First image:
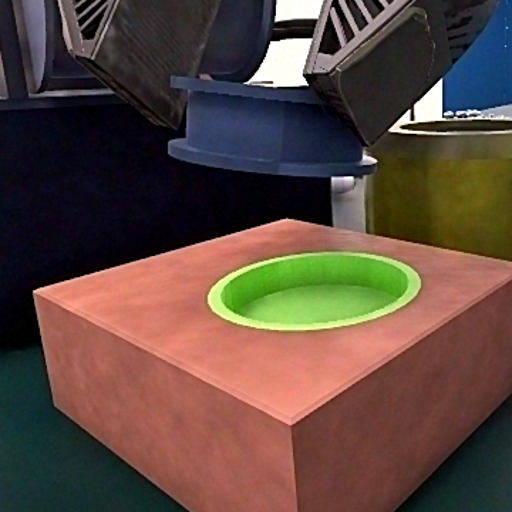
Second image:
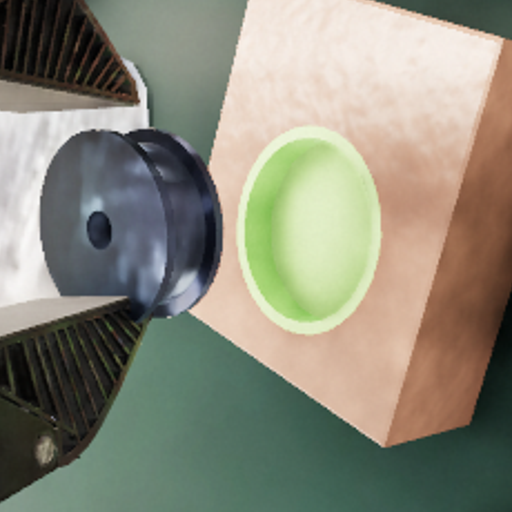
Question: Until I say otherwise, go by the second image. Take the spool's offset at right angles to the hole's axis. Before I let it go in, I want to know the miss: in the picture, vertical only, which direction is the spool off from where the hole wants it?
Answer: Up
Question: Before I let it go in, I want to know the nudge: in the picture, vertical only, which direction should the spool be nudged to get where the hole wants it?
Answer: Down
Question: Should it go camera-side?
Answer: Yes.
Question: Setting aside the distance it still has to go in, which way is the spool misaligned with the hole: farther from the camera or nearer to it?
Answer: Farther
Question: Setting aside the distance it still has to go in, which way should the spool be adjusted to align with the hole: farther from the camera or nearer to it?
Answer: Nearer
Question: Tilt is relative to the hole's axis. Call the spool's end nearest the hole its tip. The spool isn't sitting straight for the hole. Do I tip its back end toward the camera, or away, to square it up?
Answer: Away
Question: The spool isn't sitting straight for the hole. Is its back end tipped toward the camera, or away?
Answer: Toward
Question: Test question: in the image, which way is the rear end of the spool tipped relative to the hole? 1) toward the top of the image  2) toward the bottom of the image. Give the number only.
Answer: 2
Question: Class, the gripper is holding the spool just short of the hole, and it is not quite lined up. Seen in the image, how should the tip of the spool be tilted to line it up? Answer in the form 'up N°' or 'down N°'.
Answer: down 7°
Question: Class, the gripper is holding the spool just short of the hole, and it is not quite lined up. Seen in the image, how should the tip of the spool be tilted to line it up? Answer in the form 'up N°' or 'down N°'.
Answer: down 7°
